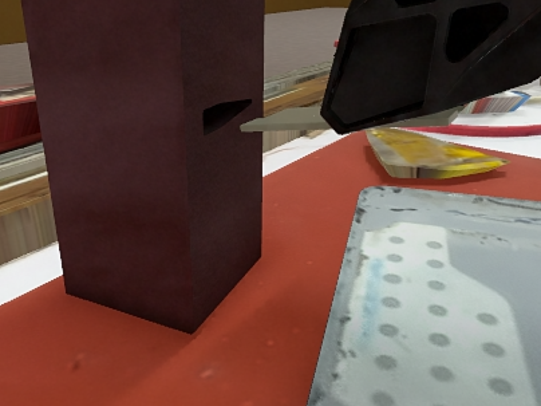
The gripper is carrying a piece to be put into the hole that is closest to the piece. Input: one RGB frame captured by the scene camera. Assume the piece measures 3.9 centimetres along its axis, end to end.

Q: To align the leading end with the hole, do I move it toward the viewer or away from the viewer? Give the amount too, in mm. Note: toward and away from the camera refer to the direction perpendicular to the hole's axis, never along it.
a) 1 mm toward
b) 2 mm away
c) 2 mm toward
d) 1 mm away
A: c
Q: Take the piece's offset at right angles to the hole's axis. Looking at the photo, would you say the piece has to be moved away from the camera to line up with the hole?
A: No
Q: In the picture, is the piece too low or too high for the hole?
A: It's too low in the picture.
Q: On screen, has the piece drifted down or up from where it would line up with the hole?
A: Down
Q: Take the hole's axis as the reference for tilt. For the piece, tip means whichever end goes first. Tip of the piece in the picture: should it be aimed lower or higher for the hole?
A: higher
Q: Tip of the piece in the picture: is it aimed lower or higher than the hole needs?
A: lower
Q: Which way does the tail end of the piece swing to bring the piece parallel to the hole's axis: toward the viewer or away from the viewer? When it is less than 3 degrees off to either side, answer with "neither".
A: Away
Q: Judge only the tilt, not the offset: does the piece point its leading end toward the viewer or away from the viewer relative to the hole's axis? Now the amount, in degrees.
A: Away, 10 degrees
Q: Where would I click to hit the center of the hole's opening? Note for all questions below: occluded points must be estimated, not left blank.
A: (229, 111)
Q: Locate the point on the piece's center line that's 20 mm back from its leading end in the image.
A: (354, 114)
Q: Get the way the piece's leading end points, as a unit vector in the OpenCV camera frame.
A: [-0.81, -0.04, 0.59]
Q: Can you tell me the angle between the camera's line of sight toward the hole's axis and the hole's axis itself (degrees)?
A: 64 degrees
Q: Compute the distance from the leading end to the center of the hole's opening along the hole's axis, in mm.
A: 8 mm
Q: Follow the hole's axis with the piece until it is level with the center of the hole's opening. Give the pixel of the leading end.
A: (232, 114)
